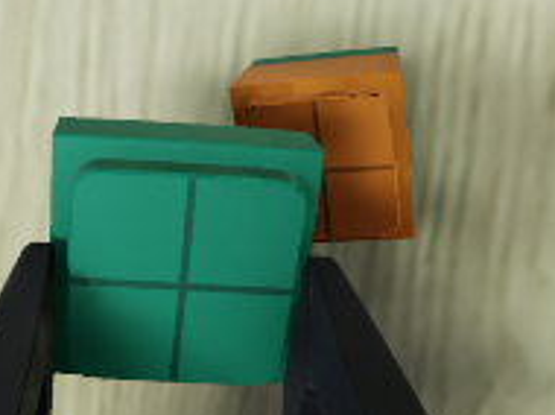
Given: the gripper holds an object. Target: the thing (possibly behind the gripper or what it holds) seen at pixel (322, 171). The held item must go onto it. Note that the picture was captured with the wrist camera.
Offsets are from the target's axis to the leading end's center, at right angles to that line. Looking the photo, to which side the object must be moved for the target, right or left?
Right
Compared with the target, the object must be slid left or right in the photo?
Right
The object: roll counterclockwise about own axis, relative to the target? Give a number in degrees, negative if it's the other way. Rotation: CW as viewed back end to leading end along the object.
-15
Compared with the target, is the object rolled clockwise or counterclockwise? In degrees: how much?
15° clockwise
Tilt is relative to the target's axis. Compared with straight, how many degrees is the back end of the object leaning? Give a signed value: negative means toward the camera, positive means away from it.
-10°
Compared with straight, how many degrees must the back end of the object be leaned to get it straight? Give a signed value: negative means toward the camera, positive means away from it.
+10°
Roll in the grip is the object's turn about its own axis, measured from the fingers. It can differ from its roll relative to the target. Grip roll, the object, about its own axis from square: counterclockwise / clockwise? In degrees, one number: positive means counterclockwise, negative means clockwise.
0
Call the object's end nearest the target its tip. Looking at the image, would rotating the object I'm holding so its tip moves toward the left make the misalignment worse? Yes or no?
Yes
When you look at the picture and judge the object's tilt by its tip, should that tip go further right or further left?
The tip should go further right.
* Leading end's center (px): (175, 240)
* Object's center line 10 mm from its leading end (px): (180, 271)
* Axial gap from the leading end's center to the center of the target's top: 41 mm
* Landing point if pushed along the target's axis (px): (235, 149)
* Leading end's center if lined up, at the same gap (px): (294, 272)
